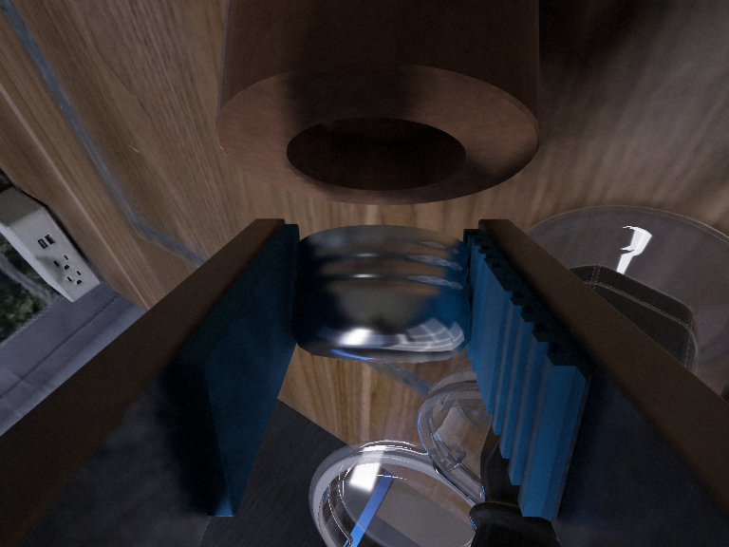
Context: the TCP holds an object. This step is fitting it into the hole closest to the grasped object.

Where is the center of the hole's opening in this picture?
[375, 161]

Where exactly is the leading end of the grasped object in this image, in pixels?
[382, 254]

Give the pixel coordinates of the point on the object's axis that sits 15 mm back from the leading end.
[380, 329]

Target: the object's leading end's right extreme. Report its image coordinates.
[466, 256]

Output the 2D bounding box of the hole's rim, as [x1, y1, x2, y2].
[286, 117, 466, 190]

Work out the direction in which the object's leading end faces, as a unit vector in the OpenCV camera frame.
[0.04, -0.97, 0.23]

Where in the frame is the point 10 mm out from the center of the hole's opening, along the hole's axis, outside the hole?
[373, 210]

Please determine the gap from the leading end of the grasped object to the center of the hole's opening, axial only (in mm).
18.4

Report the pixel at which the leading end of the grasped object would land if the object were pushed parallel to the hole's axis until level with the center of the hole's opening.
[385, 165]

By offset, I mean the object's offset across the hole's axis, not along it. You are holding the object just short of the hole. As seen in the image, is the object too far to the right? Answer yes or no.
Yes

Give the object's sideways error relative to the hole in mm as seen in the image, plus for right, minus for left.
+1.9 mm

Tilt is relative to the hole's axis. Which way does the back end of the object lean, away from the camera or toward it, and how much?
Toward the camera, 6 degrees.

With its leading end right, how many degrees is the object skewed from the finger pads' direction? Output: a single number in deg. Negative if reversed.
1

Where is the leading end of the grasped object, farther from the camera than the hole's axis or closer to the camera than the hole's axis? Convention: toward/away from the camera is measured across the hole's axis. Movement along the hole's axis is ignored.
farther

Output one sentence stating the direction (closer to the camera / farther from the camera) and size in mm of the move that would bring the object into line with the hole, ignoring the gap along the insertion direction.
Move it 2.0 mm closer to the camera.
